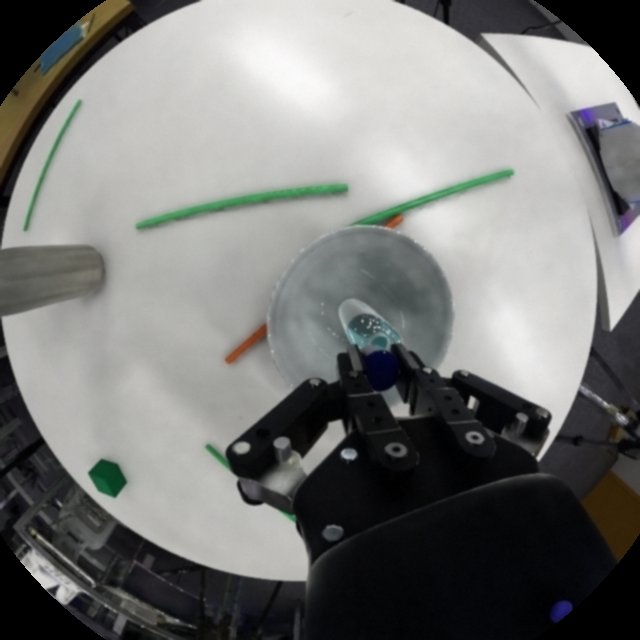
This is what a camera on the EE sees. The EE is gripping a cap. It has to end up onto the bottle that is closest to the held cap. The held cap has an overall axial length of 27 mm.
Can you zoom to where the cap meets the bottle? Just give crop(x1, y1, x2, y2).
crop(320, 300, 420, 400)
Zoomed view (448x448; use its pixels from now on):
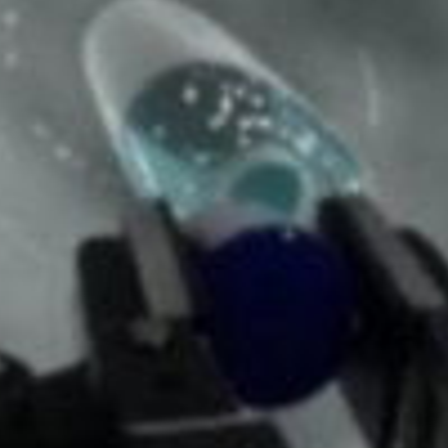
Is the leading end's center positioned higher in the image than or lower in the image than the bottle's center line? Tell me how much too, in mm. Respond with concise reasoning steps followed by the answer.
Leading end at (230, 279), bottle at (260, 190)
Gap along the axis ≈ 19.4 mm
Pushed straight on, it lands at (207, 236)
Its miss has a component of 44.8 px down in the image
Scale that way ≈ 5.87 px/mm
Offset = 44.8 / 5.87 = 7.6 mm
=> 7.6 mm lower
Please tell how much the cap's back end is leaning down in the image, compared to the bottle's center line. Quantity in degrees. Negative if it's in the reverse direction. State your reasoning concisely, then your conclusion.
Leading end at (230, 279)
20 mm back along its center line: (260, 310)
If it were straight, that would be at (259, 333)
The difference has a component of 22.1 px up in the image
At about 6.99 px/mm, that's 22.1 / 6.99 = 3.2 mm
Its back end leans asin(3.2 / 20) = 9° that way, so its leading end points down in the image
=> -9
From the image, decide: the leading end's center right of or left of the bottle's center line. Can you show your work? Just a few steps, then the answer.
Leading end at (230, 279), bottle at (260, 190)
Gap along the axis ≈ 19.4 mm
Pushed straight on, it lands at (207, 236)
Its miss has a component of 50.0 px left
Scale that way ≈ 6.0 px/mm
Offset = 50.0 / 6.0 = 8.3 mm
=> left
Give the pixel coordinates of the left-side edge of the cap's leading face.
(150, 280)
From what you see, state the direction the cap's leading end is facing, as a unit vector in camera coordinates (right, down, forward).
[-0.01, -0.05, 1.00]
